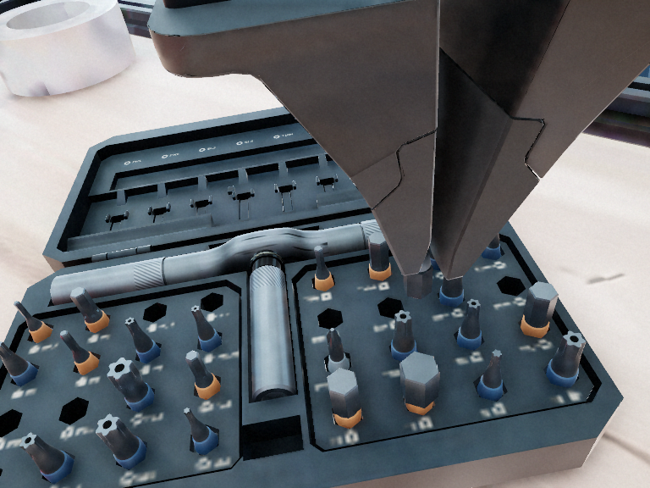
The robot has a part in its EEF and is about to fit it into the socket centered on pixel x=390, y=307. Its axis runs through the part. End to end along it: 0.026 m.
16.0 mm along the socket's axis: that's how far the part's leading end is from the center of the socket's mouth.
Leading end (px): (417, 290)
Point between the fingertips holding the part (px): (424, 266)
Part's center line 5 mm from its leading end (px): (417, 276)
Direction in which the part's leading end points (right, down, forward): [0.10, 0.74, 0.67]
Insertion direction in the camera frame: [0.12, 0.73, 0.67]
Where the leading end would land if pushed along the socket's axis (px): (416, 328)
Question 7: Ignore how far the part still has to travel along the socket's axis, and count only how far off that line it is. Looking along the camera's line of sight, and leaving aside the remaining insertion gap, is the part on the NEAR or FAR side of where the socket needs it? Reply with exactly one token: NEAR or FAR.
NEAR
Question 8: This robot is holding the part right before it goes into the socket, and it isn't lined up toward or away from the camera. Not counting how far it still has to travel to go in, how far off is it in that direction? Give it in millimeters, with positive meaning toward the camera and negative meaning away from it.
+7.5 mm
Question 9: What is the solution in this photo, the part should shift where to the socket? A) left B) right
A
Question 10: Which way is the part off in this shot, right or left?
It's off to the right.
